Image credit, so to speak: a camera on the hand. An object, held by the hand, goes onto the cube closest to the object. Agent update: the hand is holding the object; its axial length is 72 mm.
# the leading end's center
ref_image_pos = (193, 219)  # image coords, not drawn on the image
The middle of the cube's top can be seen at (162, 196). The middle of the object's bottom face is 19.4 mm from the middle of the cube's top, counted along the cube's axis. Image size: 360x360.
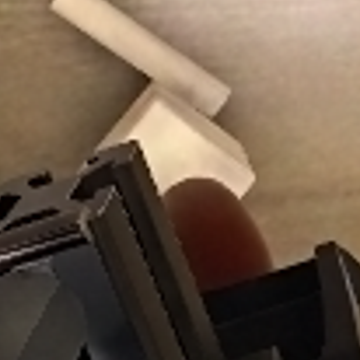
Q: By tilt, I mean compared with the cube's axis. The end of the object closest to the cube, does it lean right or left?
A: It leans left.
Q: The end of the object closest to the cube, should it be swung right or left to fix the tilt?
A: It should be swung right.
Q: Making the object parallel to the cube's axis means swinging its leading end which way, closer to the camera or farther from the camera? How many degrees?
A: farther, 5°
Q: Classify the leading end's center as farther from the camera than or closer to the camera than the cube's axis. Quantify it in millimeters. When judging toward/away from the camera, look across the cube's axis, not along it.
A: closer, 0.7 mm
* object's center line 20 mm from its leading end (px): (216, 270)
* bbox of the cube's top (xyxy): [61, 99, 257, 293]
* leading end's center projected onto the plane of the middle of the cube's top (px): (188, 187)
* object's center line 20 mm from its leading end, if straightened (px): (201, 262)
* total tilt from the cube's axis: 9°
